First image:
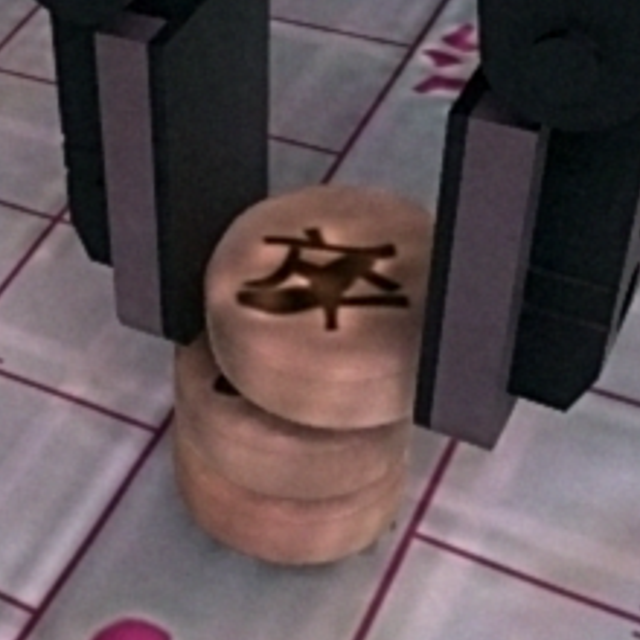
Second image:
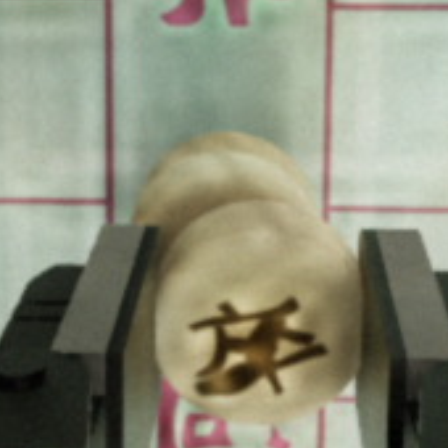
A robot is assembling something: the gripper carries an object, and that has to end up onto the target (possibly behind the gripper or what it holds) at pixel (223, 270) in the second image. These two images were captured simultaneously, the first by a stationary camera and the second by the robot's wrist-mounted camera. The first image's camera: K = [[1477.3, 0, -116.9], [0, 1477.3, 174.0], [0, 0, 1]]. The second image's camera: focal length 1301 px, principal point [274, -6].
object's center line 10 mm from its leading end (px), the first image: [335, 268]
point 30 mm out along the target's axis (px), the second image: [214, 391]
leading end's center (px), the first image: [336, 335]
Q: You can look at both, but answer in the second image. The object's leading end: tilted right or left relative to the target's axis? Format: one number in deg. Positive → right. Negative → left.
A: 0
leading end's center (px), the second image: [259, 290]
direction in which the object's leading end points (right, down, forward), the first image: [0.21, 0.72, 0.66]
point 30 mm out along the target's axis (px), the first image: [301, 123]
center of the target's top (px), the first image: [294, 350]
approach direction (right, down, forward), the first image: [0.15, 0.77, 0.62]
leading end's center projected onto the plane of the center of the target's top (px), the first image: [334, 367]
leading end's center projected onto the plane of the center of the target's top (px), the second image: [259, 274]
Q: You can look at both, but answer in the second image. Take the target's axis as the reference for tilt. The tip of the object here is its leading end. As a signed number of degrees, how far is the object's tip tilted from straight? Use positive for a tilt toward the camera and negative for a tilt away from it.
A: +5°
